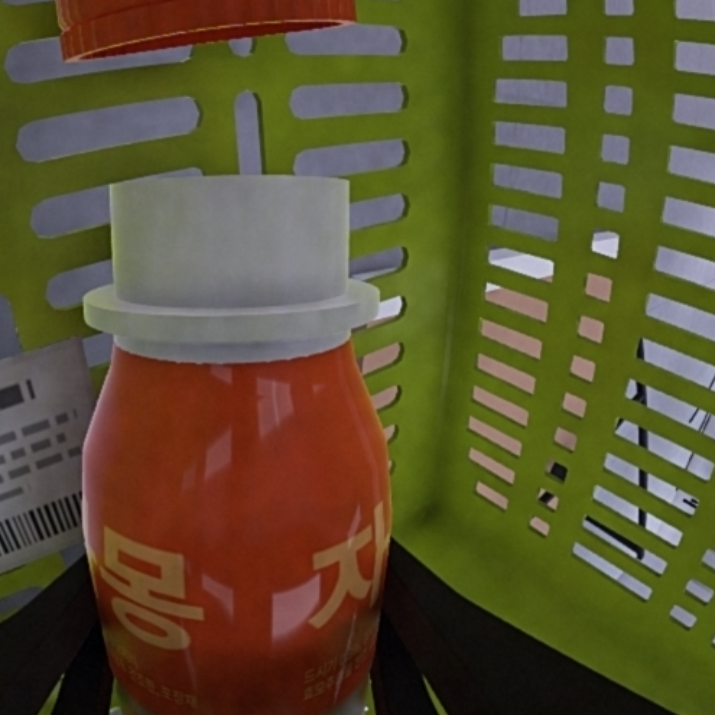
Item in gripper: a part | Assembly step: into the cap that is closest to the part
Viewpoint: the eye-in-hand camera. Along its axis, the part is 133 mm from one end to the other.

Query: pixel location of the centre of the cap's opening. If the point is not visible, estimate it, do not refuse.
(209, 37)

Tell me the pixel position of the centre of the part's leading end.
(229, 181)

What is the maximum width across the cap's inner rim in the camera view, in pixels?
266 px

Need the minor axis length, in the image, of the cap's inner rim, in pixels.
15 px

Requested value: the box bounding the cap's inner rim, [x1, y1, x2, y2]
[78, 21, 341, 59]

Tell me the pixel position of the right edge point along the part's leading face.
(346, 181)

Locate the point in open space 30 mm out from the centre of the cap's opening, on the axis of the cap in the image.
(237, 241)

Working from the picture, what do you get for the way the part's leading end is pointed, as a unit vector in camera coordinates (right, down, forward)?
[-0.01, -0.96, -0.27]

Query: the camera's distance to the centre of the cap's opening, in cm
8.1 cm

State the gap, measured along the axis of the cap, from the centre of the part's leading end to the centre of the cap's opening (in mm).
21.0 mm

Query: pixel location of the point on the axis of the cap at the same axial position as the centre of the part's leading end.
(229, 182)

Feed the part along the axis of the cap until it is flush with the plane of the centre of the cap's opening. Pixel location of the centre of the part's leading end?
(209, 37)

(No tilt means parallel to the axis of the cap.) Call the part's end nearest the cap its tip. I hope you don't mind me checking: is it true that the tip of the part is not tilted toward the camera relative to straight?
Yes

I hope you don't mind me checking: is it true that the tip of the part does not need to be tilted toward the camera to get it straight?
No

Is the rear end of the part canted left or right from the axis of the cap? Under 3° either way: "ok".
Left

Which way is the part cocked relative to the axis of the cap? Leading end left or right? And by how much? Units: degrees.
Right, 7°

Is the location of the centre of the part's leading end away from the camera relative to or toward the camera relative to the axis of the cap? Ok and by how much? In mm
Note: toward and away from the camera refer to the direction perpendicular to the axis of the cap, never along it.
Can't tell exactly from this view: probably between 3.0 mm toward and 15.0 mm away. I'd look again from closer, or from another side.
